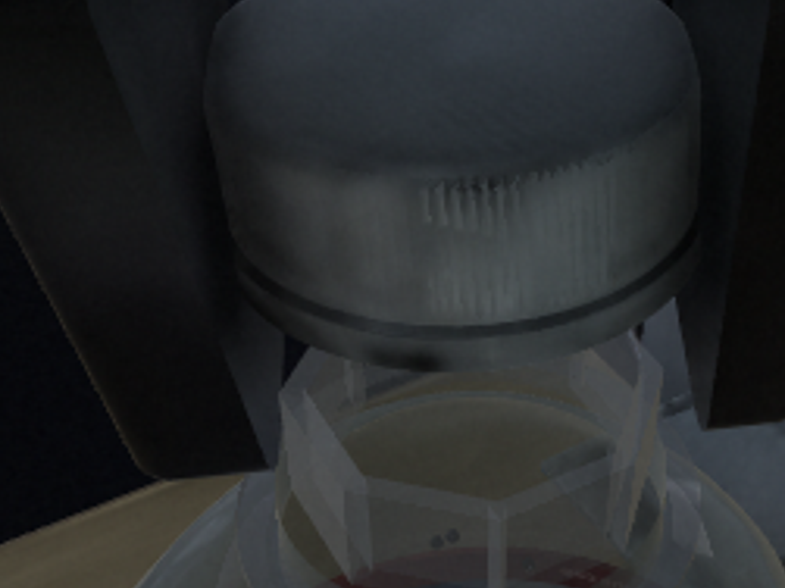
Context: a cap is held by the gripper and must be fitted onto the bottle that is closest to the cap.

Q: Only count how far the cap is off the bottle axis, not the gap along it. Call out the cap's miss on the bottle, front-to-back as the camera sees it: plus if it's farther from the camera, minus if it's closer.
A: +5.4 mm

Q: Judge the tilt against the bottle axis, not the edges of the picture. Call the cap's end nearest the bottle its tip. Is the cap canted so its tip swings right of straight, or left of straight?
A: Right

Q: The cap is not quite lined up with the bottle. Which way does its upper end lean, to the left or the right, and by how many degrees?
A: To the left, 4°

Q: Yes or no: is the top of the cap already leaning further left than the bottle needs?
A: yes
